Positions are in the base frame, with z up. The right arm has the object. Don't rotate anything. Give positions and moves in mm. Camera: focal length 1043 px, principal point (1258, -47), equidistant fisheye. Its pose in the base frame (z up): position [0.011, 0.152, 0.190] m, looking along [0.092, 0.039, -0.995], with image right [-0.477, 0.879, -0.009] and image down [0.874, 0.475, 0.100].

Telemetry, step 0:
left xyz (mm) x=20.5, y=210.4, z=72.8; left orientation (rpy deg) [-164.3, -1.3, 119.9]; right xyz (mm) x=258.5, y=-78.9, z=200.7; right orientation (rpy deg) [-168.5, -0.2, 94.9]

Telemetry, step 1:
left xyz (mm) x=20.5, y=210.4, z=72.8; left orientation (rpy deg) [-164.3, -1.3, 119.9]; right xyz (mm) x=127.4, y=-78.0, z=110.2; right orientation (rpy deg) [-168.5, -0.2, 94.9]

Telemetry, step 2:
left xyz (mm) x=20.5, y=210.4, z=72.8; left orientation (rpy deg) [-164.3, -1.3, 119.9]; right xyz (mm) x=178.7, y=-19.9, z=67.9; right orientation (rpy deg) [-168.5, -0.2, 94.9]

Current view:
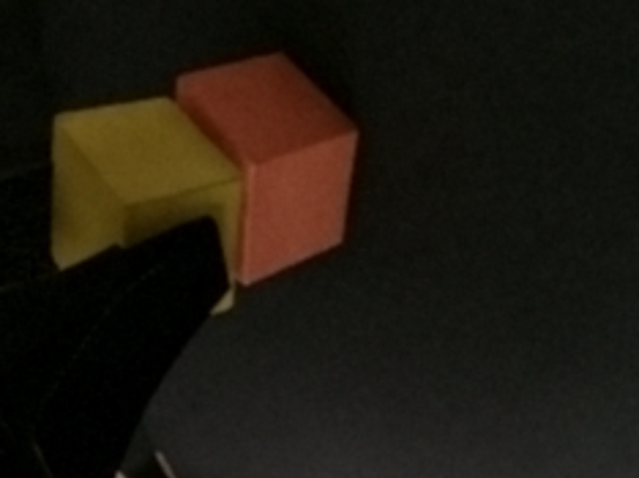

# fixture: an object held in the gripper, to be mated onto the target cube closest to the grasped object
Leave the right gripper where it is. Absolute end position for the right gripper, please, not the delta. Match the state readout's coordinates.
x=178.7, y=-19.9, z=67.9
